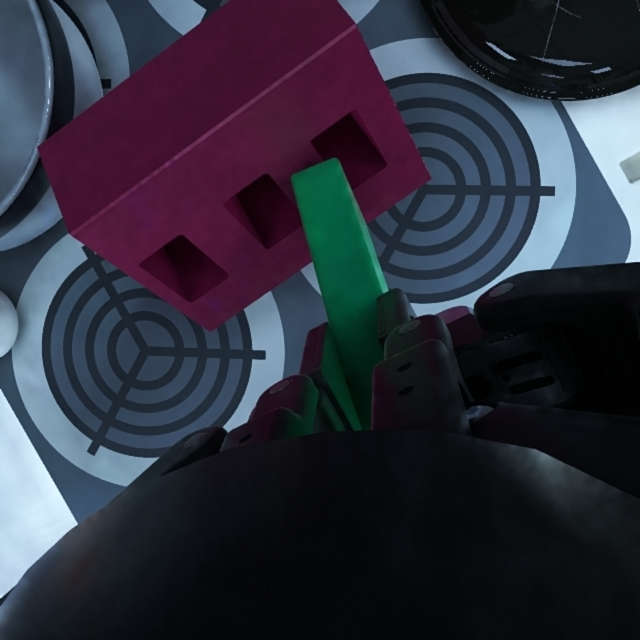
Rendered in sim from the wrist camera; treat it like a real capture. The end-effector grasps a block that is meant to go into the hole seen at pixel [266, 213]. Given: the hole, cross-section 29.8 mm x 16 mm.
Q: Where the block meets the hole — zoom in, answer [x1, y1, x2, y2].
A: [200, 70, 570, 440]
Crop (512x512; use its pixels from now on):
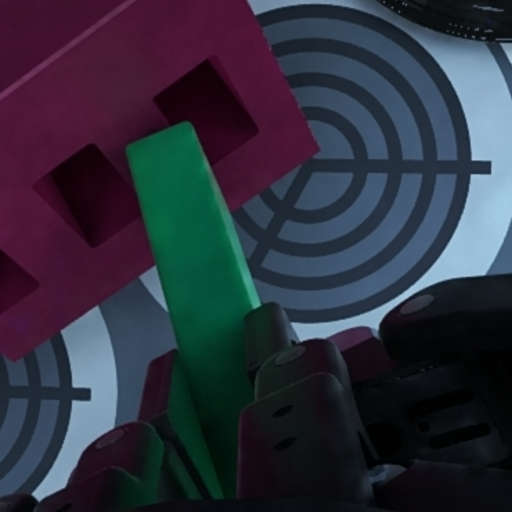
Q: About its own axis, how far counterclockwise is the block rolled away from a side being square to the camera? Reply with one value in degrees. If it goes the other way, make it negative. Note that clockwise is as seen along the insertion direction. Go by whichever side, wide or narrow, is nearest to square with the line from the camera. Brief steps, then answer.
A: Across its leading end, its midline runs from (145, 189) to (209, 163)
Square to the camera, that would run from (144, 186) to (210, 166)
So it's rolled about 6° counterclockwise
So: 6
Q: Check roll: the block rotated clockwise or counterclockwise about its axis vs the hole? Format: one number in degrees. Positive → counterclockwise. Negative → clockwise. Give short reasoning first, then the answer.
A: Across its leading end, its midline runs from (145, 189) to (209, 163)
Matched to the hole, that would run from (147, 191) to (207, 160)
So it's rolled about 7° clockwise
So: -7
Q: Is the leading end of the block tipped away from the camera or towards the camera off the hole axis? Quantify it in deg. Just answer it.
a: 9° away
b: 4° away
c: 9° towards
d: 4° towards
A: a
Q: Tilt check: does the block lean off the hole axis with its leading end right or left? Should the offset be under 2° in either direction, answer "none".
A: Right
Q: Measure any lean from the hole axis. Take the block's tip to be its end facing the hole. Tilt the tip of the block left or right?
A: Left
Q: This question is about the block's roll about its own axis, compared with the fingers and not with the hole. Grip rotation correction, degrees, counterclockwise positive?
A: +6°
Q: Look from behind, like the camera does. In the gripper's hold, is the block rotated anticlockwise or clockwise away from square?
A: It's rotated clockwise by 6 degrees.
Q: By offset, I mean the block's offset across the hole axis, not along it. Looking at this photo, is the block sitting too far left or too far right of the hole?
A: It's sitting too far right.
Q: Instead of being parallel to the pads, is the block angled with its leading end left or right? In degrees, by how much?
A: 2° right
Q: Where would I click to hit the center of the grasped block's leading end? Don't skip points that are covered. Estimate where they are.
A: (177, 176)
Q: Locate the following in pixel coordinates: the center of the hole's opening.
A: (92, 198)
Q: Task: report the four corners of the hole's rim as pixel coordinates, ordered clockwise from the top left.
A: (29, 186), (92, 140), (149, 209), (93, 249)
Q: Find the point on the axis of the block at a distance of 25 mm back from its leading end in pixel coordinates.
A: (202, 259)
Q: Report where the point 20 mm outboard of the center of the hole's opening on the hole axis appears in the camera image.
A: (130, 263)
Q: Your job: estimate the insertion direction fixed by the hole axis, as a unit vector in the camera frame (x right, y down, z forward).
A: [-0.42, -0.75, 0.51]
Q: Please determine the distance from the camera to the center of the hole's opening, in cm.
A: 23.2 cm
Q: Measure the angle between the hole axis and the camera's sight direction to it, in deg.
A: 50
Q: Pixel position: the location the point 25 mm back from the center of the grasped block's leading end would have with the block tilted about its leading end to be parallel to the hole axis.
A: (230, 258)
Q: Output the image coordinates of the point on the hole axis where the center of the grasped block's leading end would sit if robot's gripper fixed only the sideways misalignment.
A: (104, 218)
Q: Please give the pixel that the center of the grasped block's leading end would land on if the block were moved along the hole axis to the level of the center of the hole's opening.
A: (164, 157)
